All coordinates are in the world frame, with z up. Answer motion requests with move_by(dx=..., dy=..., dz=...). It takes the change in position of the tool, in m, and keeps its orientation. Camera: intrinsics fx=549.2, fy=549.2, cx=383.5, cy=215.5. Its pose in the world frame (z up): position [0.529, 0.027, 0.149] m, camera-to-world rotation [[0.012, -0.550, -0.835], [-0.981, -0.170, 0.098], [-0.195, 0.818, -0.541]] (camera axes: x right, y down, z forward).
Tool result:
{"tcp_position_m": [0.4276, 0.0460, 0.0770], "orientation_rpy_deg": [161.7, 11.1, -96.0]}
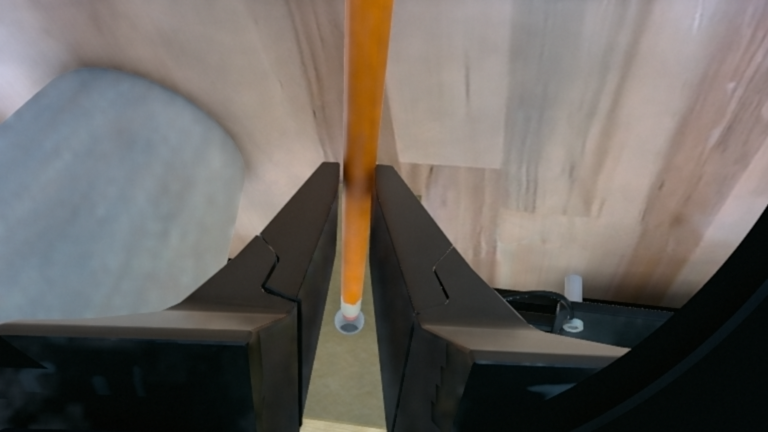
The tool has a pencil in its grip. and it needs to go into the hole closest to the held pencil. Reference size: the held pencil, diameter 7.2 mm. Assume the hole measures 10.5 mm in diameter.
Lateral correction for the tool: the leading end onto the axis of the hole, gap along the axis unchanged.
move_by(dx=0.0000, dy=0.0005, dz=-0.0016)
